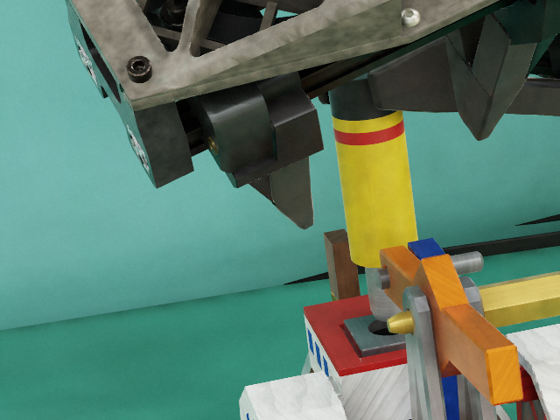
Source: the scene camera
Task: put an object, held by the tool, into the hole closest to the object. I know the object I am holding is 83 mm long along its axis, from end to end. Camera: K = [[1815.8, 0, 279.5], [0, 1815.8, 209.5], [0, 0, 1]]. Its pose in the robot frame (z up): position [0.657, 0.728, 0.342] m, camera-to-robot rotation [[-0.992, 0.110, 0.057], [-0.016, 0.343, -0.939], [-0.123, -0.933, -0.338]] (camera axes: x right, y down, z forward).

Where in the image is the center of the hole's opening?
(390, 325)
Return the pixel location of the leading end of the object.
(392, 314)
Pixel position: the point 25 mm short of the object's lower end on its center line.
(383, 243)
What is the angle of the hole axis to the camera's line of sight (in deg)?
66
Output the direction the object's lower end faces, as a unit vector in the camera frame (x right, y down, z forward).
[0.14, 0.93, 0.34]
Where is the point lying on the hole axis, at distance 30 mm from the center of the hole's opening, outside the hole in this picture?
(380, 239)
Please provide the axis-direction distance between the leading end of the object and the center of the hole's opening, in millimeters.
2.0
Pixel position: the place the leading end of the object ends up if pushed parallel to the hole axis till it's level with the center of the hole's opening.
(393, 320)
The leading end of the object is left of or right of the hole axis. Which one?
Right
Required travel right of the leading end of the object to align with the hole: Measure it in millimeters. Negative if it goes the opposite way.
-1.1
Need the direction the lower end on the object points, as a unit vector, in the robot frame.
[-0.01, -0.01, -1.00]
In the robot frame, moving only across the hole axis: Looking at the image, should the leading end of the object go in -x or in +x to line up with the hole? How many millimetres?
1.1 mm +x
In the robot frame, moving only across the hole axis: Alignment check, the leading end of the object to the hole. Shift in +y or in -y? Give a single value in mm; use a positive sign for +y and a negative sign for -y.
4.5
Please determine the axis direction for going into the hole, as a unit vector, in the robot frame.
[0.00, 0.00, -1.00]
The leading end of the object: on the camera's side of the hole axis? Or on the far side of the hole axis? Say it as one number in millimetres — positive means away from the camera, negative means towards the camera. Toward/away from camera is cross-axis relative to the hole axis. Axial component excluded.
4.5
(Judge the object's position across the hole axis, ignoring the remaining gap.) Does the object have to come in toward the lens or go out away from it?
in
